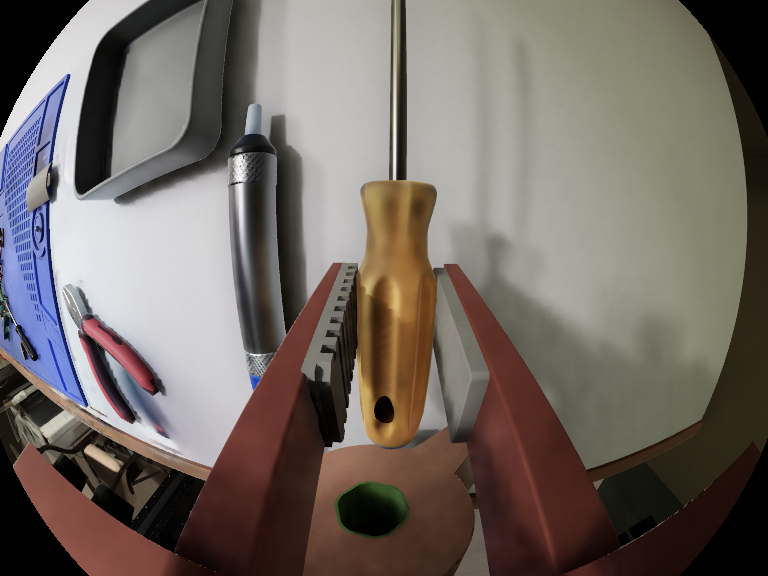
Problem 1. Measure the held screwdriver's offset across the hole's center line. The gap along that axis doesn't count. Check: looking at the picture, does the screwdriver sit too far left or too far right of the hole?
Too far right
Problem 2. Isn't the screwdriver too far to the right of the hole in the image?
Yes
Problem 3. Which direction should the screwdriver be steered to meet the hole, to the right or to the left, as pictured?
It should be steered to the left.
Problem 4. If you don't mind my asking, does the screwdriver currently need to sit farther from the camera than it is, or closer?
closer
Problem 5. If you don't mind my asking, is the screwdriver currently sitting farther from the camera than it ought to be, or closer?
farther
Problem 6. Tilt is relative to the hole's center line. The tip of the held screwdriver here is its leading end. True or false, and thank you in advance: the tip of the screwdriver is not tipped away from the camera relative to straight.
False
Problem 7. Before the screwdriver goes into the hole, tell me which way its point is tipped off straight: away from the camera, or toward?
Away
